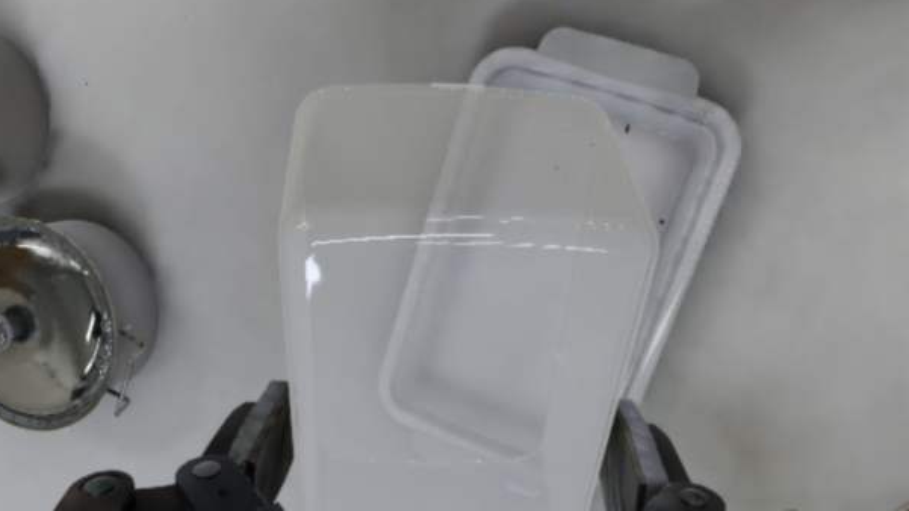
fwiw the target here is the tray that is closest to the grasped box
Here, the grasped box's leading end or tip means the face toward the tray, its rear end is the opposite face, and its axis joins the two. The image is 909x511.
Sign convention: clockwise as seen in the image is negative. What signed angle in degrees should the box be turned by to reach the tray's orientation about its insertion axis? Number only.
-11.7
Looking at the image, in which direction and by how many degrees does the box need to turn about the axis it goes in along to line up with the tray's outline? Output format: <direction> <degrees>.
clockwise 11.7
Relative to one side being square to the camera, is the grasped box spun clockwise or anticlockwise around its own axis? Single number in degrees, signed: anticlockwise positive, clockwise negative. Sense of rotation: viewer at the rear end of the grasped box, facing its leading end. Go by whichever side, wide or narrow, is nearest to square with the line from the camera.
-6.9
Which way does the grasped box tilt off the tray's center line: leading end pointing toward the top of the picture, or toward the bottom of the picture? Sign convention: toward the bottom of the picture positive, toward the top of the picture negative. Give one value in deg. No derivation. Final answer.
-22.8
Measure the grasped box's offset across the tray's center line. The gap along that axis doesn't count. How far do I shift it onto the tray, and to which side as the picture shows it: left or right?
27.8 mm to the right
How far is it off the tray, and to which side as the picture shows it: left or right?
27.8 mm to the left
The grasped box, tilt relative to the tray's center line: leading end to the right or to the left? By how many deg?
Left, 15.5 degrees
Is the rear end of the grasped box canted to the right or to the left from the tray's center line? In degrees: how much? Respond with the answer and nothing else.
Right, 15.5 degrees
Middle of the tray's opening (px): [541, 278]
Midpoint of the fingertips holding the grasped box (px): [447, 396]
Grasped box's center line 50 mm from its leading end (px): [448, 423]
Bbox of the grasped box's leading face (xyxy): [292, 75, 617, 464]
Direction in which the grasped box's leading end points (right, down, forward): [-0.03, -0.52, 0.86]
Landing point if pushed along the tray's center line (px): [470, 277]
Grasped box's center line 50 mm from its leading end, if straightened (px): [392, 353]
